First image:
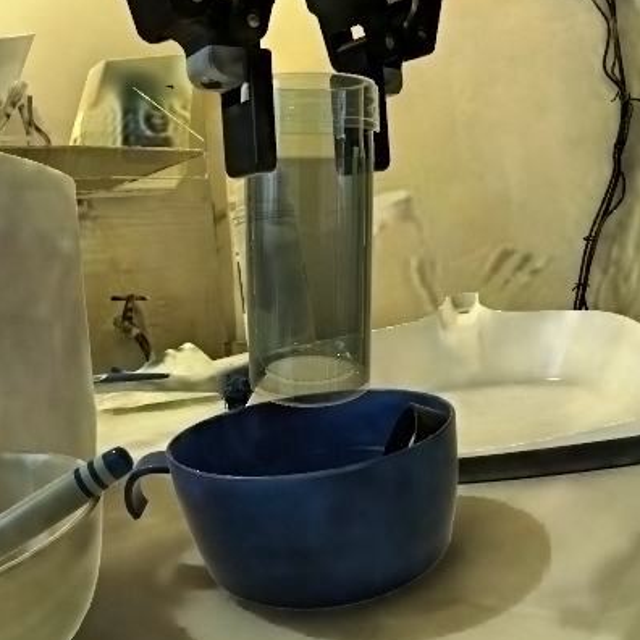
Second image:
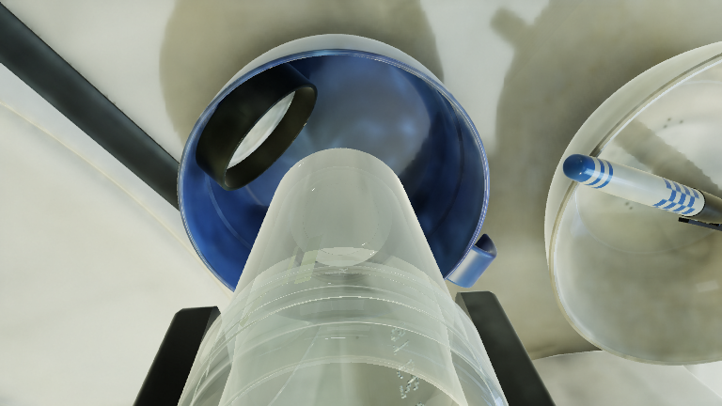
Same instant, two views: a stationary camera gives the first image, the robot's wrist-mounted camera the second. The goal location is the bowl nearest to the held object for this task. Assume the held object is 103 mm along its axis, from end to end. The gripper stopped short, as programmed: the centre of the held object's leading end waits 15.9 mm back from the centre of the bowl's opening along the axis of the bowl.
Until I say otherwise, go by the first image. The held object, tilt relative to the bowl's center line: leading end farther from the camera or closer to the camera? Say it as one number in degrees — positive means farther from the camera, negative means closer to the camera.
10
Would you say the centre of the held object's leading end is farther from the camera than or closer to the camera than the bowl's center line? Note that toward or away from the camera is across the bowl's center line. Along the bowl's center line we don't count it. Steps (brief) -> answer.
The first image: leading end at (310, 385), bowl at (309, 424)
The second image: leading end at (340, 213), bowl at (336, 206)
Let g be the gap along the axis, d the offset away from the first image's camera, and s the offset to the right in the first image
s ≈ 2.5 mm
In the first image it looks 13.7 mm out along the axis: 0.97 g + 0.26 d = 13.7
In the second image it looks 2.1 mm out along the axis: 0.5 g + 0.73 d - 0.47 s = 2.1
Solving: g = 15.8 mm, d = -6.4 mm
Answer: Closer
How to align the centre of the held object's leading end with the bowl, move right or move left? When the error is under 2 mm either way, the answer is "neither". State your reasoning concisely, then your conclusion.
Leading end at (310, 385), bowl at (309, 424)
Gap along the axis ≈ 15.9 mm
Pushed straight in, it lands at (316, 428)
Its miss has a component of 6.9 px right
Scale that way ≈ 2.76 px/mm
Offset = 6.9 / 2.76 = 2.5 mm
Answer: Left
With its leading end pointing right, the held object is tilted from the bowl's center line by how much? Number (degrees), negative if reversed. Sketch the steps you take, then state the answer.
Leading end at (310, 385)
50 mm back along its center line: (309, 243)
If it were straight, that would be at (290, 243)
The difference has a component of 17.6 px right
At about 2.95 px/mm, that's 17.6 / 2.95 = 6.0 mm
Its tail end leans asin(6.0 / 50) = 7° that way, so its leading end points left
Answer: -7
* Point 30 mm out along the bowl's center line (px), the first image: (297, 344)
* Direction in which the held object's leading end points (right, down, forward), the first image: [-0.01, 0.98, 0.22]
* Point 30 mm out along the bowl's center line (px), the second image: (337, 257)
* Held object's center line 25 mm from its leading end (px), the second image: (341, 243)
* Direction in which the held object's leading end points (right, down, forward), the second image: [-0.04, -0.30, 0.95]
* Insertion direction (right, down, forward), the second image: [-0.05, -0.49, 0.87]
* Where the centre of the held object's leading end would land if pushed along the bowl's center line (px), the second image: (339, 189)
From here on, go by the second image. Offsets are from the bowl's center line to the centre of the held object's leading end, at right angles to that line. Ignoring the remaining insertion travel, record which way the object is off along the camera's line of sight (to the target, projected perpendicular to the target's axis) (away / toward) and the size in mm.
Toward, 6.7 mm
